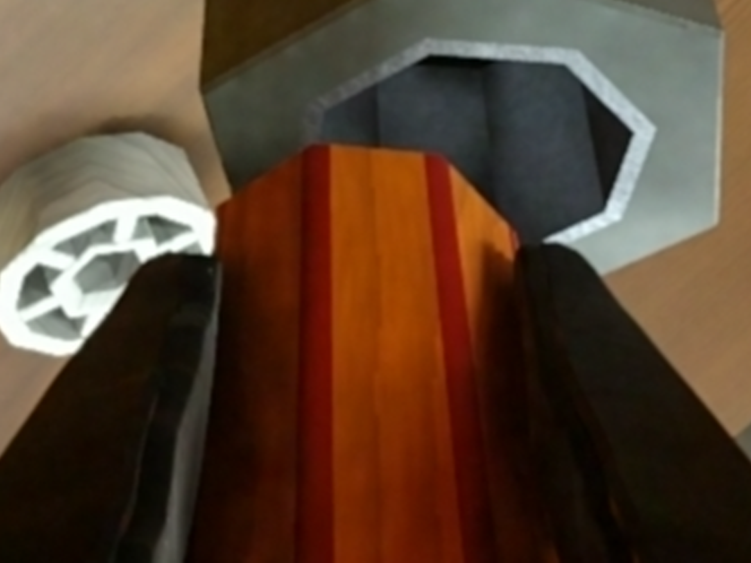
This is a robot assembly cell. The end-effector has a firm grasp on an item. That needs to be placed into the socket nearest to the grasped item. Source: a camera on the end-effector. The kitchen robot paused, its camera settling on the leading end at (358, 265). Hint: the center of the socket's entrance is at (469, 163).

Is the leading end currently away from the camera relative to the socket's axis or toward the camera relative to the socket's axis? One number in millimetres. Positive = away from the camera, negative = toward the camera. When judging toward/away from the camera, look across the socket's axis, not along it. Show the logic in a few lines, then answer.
Leading end at (358, 265), socket at (469, 163)
Gap along the axis ≈ 7.4 mm
Pushed straight in, it lands at (355, 183)
Its miss has a component of 13.0 px away from the camera
Scale that way ≈ 8.63 px/mm
Offset = 13.0 / 8.63 = 1.5 mm
Answer: 1.5

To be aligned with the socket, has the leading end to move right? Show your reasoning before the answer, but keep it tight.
Leading end at (358, 265), socket at (469, 163)
Gap along the axis ≈ 7.4 mm
Pushed straight in, it lands at (355, 183)
Its miss has a component of 115.1 px left
Scale that way ≈ 13.51 px/mm
Offset = 115.1 / 13.51 = 8.5 mm
Answer: Yes

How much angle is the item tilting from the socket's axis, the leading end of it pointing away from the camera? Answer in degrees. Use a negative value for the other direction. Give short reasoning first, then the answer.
If it were straight, the item would be seen about 54° from end-on
It's seen about 41° from end-on
Its rear end leans 54 - 41 = 13° toward the camera, so its leading end points away from the camera
Answer: 13
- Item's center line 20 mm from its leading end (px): (365, 494)
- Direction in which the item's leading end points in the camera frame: [0.02, -0.47, 0.88]
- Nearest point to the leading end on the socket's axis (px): (478, 245)
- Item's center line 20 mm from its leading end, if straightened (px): (367, 538)
